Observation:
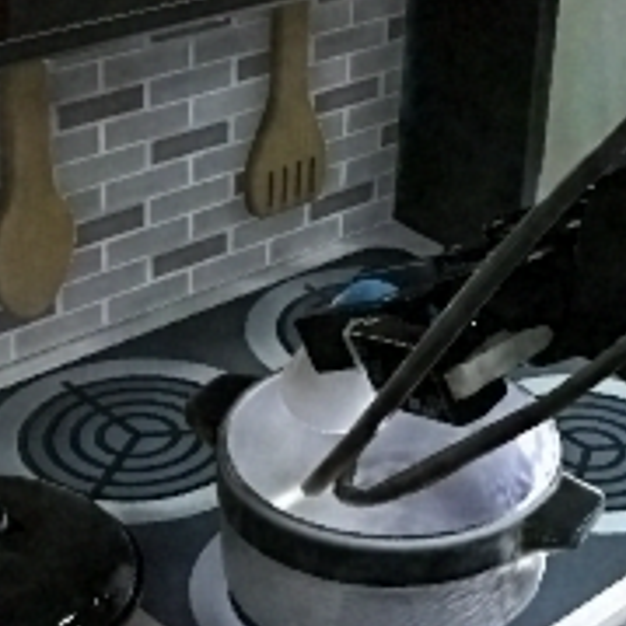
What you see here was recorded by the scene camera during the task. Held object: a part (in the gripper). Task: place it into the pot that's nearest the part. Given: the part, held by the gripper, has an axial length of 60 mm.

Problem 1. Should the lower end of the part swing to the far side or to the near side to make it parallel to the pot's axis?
Near side
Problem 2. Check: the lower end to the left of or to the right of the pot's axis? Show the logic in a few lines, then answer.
Lower end at (321, 398), pot at (394, 436)
Gap along the axis ≈ 8.4 mm
Pushed straight in, it lands at (320, 417)
Its miss has a component of 74.4 px left
Scale that way ≈ 2.81 px/mm
Offset = 74.4 / 2.81 = 26.5 mm
=> Left
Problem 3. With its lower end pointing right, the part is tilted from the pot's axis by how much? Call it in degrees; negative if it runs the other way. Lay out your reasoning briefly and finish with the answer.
Lower end at (321, 398)
10 mm back along its center line: (332, 382)
If it were straight, that would be at (322, 375)
The difference has a component of 10.0 px right
At about 2.85 px/mm, that's 10.0 / 2.85 = 3.5 mm
Its top leans asin(3.5 / 10) = 20° that way, so its lower end points left
=> -20
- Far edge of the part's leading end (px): (328, 365)
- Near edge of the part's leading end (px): (314, 432)
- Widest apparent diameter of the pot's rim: 324 px
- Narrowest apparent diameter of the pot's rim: 181 px
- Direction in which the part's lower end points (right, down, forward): [-0.52, 0.63, 0.57]
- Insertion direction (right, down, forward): [-0.15, 0.88, 0.46]
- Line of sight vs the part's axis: 43°
